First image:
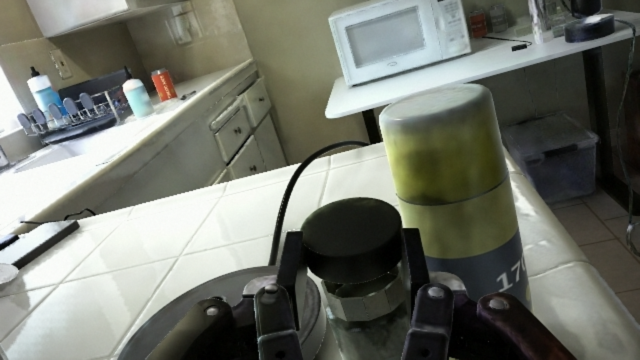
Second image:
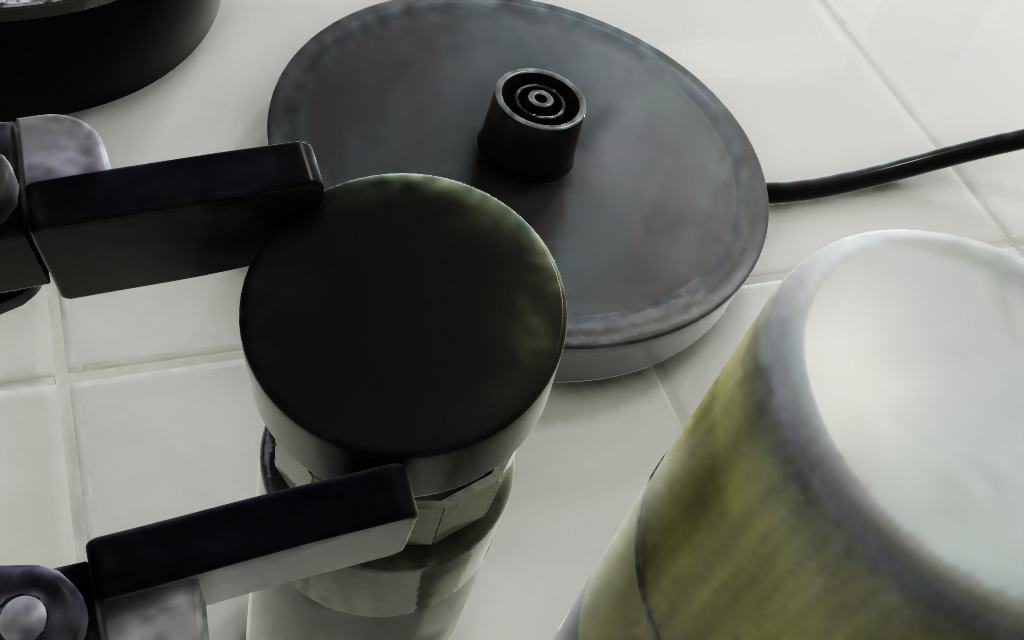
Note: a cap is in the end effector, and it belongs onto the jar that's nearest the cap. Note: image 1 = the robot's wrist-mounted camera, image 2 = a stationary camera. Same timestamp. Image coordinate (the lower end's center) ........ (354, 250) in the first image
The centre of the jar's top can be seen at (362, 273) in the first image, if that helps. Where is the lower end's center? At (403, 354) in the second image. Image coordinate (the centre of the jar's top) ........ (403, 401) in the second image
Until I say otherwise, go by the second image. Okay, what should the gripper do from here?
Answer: Swing the cap's upper end 4.6 degrees to the right and 8.4 degrees further from the camera, pivoting on its lower end. Shift the cap 0.0015 m to the right and 0.0011 m further from the camera. Then push it straight on.
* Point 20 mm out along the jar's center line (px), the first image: (350, 235)
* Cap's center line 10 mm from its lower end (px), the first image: (350, 232)
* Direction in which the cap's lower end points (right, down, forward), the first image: [0.21, 0.85, 0.47]
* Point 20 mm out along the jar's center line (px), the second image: (422, 321)
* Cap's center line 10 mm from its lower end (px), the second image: (405, 318)
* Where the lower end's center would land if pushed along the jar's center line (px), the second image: (392, 404)
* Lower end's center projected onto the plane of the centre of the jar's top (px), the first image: (362, 275)
